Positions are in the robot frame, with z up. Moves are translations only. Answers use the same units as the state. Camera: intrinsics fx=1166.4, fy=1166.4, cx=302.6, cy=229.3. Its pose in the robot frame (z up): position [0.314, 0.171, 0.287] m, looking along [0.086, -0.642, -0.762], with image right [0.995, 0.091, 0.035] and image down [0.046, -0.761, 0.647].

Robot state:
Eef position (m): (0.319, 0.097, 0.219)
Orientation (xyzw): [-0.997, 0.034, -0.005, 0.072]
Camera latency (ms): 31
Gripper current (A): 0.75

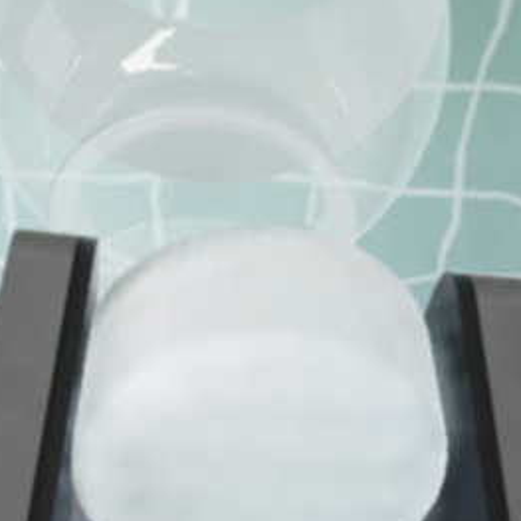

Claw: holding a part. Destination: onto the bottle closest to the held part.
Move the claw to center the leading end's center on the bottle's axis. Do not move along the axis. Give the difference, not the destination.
(-0.005, -0.001, 0.000)
